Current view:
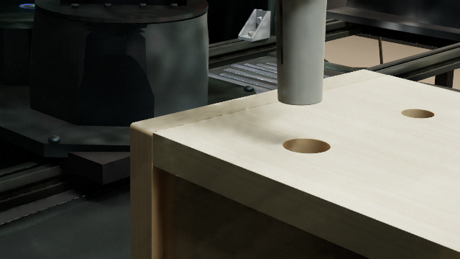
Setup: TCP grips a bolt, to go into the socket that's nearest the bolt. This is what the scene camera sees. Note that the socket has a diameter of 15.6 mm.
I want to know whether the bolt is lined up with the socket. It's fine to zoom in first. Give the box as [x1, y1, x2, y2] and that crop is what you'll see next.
[180, 0, 410, 230]
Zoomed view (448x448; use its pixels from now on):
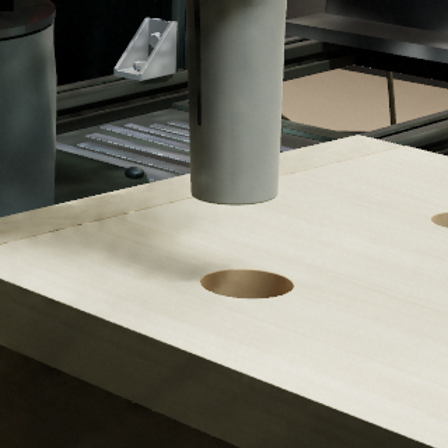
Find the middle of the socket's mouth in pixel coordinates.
(247, 283)
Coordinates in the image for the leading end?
(234, 194)
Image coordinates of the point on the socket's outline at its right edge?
(293, 285)
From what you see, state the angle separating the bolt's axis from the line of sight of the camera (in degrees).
75.6°
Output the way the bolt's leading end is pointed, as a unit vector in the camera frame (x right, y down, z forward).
[0.01, 0.96, 0.28]
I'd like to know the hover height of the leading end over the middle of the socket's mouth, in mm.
15.4 mm
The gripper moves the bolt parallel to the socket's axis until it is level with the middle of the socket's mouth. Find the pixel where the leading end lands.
(230, 283)
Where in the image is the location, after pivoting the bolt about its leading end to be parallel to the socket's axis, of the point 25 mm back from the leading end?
(240, 45)
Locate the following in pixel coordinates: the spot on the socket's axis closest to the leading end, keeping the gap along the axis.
(250, 195)
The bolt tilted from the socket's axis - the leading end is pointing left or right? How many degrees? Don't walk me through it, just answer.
Right, 1.9°
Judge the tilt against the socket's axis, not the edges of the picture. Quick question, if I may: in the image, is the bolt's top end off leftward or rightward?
It is off 1.9° leftward.
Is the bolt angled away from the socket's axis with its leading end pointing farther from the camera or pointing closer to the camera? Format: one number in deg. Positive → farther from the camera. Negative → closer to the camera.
-1.3
